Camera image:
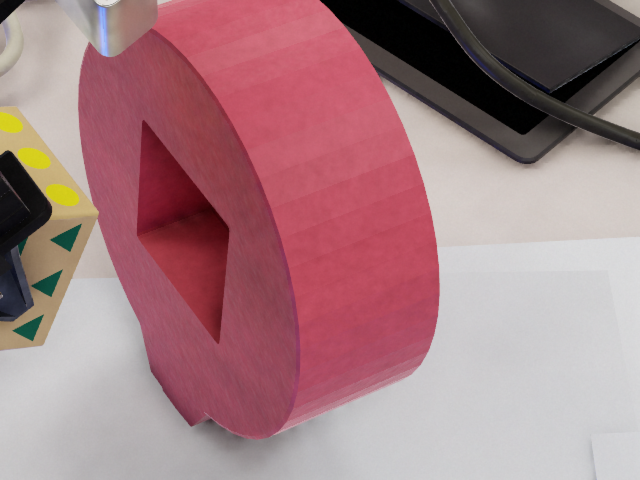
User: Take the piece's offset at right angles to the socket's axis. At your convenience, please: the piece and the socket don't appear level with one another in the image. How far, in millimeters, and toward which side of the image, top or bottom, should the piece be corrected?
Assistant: Toward the bottom, 20 mm
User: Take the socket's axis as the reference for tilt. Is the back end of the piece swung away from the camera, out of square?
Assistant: No
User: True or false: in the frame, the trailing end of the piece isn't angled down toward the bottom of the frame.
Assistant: True
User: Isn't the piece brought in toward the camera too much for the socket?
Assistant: Yes
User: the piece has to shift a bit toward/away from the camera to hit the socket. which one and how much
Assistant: away, 3 mm
